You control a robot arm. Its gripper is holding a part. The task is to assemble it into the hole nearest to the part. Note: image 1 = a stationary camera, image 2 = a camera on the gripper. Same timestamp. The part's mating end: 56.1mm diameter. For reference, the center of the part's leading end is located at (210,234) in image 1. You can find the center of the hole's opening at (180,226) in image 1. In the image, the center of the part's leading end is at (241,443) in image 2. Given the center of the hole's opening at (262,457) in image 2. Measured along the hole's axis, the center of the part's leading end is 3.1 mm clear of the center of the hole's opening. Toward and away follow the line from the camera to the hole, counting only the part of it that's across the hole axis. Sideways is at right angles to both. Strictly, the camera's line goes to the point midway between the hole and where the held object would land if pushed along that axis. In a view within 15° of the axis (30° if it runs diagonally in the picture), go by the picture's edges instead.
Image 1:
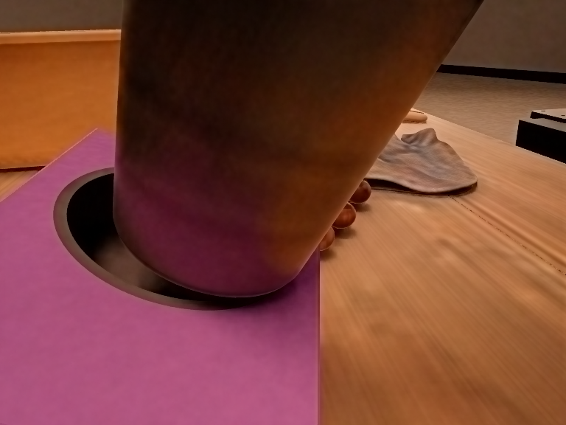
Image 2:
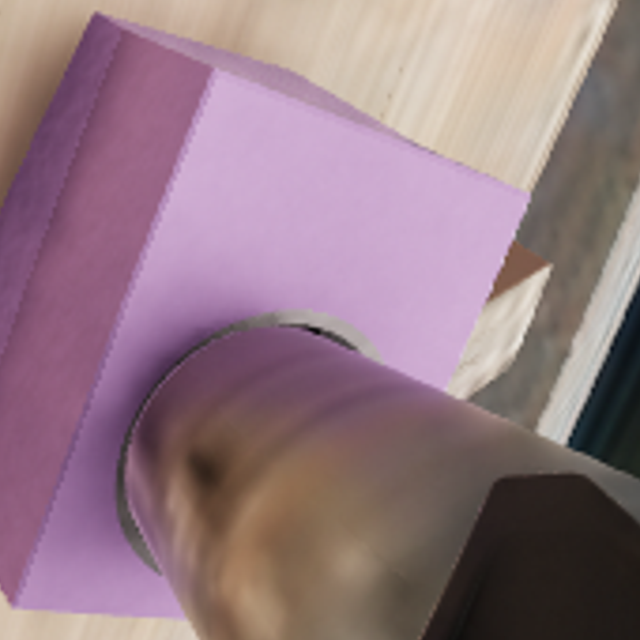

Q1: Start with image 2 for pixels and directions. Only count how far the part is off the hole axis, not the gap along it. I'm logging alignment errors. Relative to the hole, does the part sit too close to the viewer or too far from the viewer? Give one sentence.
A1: It sits too close to the viewer.
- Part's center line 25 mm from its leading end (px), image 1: (238,153)
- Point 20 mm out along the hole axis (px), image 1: (201,164)
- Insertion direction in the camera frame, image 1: [-0.36, 0.81, 0.46]
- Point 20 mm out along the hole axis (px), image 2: (314,507)
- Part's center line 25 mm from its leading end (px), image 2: (311,508)
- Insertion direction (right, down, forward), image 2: [-0.51, -0.34, 0.79]
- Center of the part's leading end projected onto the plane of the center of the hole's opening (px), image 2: (234,436)
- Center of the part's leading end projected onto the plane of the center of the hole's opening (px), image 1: (207,243)
